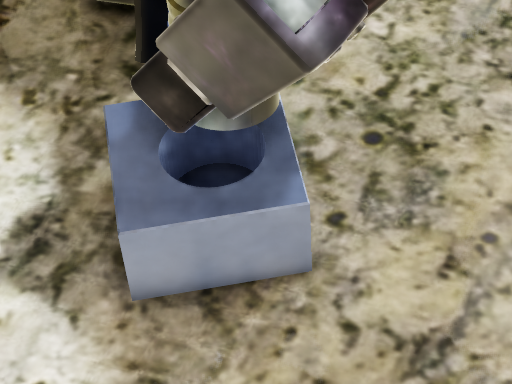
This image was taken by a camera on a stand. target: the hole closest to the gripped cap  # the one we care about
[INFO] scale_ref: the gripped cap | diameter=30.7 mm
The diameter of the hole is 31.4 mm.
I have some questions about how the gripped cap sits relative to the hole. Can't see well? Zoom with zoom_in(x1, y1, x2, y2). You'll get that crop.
zoom_in(140, 0, 360, 220)
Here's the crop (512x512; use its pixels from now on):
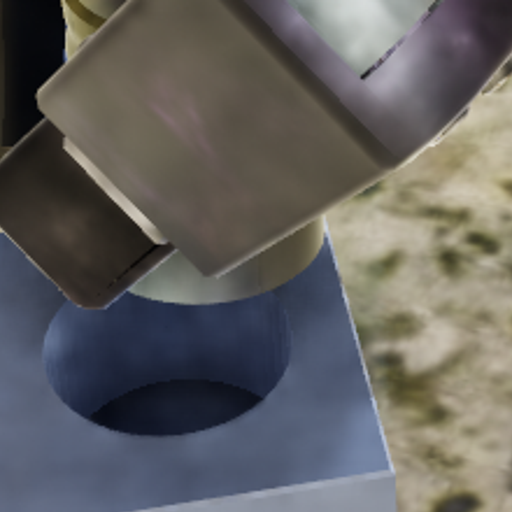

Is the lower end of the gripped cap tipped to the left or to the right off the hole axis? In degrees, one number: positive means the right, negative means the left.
-3

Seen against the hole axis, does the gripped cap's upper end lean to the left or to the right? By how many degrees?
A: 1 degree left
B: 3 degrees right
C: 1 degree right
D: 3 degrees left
B

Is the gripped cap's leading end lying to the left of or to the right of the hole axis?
right

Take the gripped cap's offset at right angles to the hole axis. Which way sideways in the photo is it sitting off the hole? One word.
right

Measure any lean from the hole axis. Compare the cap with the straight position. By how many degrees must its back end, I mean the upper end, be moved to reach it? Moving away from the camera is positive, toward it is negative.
-7°

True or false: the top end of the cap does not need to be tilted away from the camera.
True

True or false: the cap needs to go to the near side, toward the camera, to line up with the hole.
True

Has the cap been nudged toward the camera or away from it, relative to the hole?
Away from it
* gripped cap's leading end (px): (202, 231)
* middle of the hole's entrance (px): (167, 344)
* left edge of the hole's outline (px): (42, 357)
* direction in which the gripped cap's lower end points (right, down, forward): [0.02, 0.77, 0.64]
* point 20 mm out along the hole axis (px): (153, 226)
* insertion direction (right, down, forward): [0.06, 0.68, 0.73]
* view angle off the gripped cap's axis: 55 degrees
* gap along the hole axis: 8 mm
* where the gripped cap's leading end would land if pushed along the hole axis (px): (206, 275)
